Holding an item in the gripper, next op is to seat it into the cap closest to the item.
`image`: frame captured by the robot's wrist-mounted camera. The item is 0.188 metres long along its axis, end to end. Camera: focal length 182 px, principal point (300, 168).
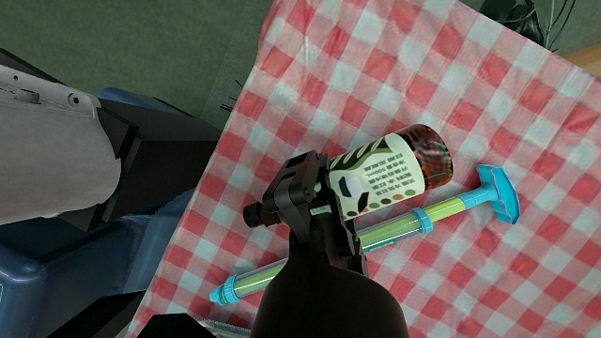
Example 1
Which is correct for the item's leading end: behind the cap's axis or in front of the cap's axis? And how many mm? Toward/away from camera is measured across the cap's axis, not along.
Unclear from this view: probably between 11 mm in front and 2 mm behind. A closer look or another angle would help.
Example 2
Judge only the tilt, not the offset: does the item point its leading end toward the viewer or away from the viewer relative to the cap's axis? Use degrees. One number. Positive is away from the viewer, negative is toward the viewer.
4
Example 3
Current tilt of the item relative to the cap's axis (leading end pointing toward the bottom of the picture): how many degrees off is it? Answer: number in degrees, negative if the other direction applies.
-1
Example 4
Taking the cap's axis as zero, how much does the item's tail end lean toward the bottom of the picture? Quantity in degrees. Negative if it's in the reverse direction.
1
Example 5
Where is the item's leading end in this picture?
(265, 217)
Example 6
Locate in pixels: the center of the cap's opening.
(261, 212)
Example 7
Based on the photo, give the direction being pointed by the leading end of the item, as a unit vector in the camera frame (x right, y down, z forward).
[-0.90, 0.39, 0.18]
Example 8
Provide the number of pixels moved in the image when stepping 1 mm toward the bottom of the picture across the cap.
0.8
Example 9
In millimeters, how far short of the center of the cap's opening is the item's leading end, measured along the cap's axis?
3 mm
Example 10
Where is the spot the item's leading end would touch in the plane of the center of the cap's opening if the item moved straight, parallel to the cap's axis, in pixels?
(262, 218)
